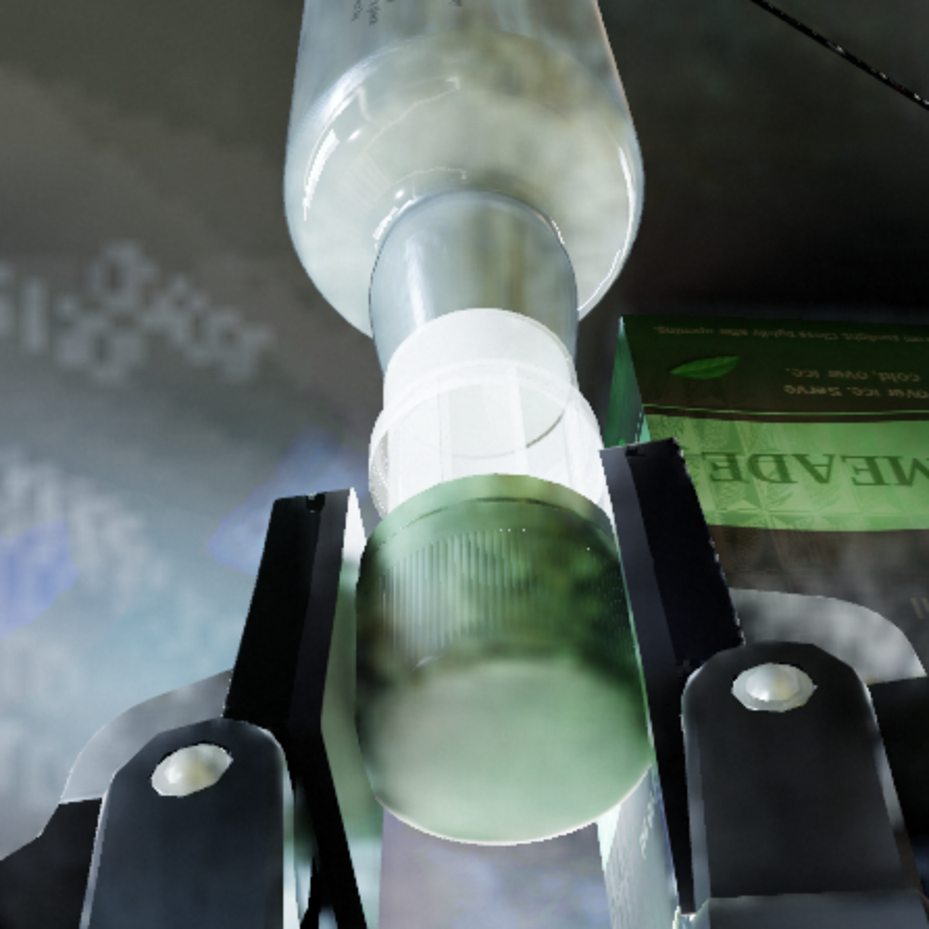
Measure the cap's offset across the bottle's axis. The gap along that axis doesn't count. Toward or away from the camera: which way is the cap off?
Toward the camera
